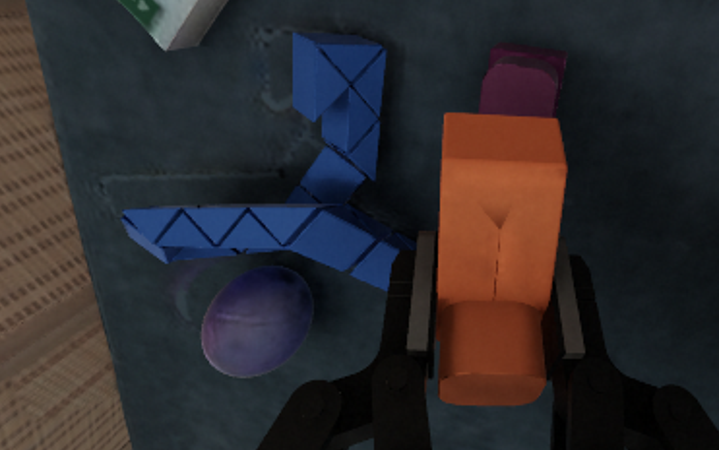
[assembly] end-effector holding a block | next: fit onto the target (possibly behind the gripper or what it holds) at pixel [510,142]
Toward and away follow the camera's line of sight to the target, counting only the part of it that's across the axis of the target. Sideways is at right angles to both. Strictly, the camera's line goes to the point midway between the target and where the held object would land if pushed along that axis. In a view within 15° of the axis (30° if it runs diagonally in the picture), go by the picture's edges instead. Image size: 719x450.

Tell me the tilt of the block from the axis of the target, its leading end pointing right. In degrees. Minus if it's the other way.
-19

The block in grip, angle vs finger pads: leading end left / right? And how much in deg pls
0°

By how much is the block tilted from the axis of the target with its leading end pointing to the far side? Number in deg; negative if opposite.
-20

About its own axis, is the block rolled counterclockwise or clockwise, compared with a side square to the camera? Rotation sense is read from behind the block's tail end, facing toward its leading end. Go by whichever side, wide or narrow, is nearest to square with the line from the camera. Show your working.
Across its leading end, its midline runs from (442, 187) to (538, 192)
Square to the camera, that would run from (442, 191) to (539, 188)
So it's rolled about 7° clockwise
=> Clockwise

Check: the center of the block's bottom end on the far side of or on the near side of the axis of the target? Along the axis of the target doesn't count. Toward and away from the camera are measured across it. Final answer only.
Far side
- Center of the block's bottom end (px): (490, 190)
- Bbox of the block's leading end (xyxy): [440, 110, 559, 246]
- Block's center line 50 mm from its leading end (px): (495, 344)
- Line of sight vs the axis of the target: 21°
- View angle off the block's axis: 50°
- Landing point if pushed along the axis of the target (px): (509, 146)
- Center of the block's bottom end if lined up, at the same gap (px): (491, 184)
